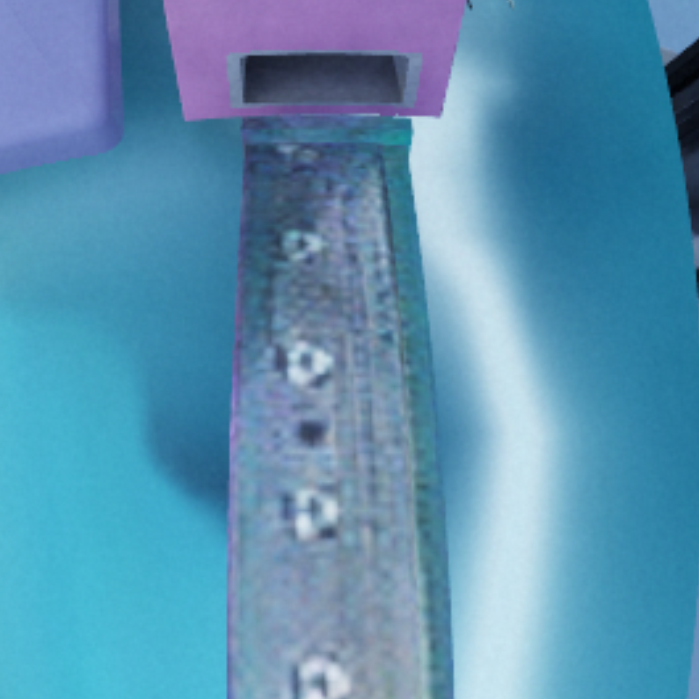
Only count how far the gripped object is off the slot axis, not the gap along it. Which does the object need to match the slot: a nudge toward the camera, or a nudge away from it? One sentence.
It needs a nudge toward the camera.
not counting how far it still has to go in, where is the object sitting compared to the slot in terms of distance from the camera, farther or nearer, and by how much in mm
farther, 2.8 mm
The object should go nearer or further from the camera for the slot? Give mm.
Nearer, 2.8 mm.
